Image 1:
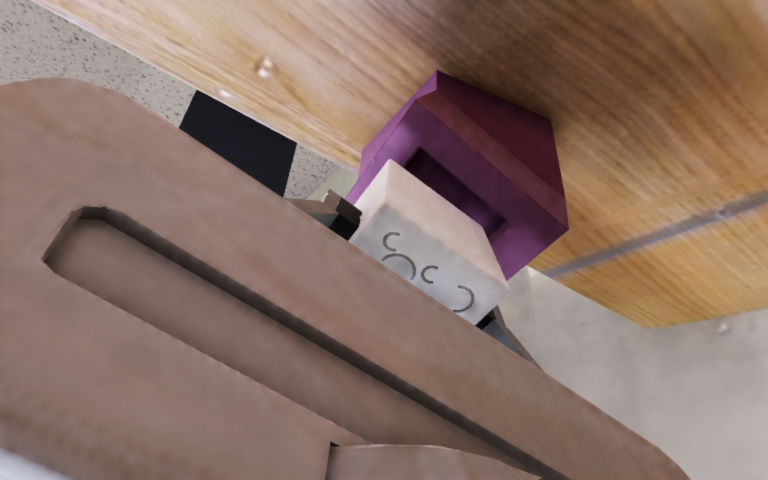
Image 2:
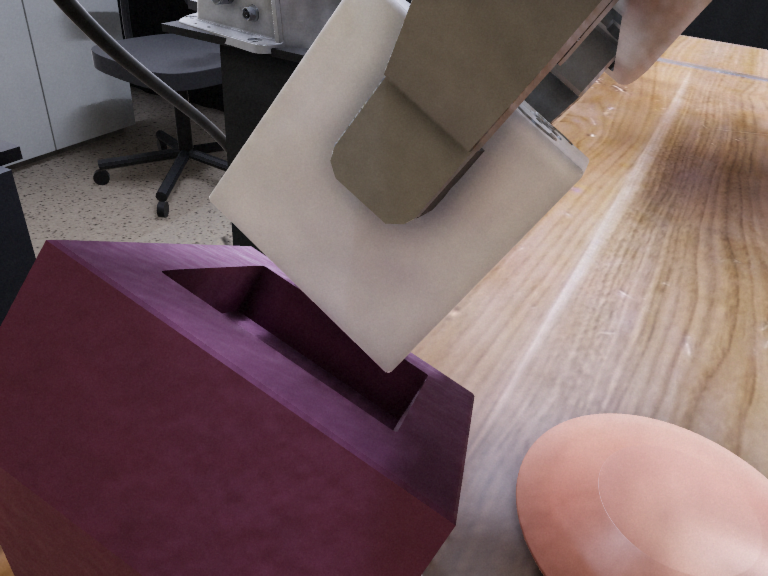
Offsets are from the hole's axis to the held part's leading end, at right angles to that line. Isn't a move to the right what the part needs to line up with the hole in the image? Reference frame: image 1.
Yes

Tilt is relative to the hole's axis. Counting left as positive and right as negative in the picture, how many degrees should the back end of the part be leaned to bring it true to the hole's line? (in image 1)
18°

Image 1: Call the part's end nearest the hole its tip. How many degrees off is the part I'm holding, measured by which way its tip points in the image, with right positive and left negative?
-18°
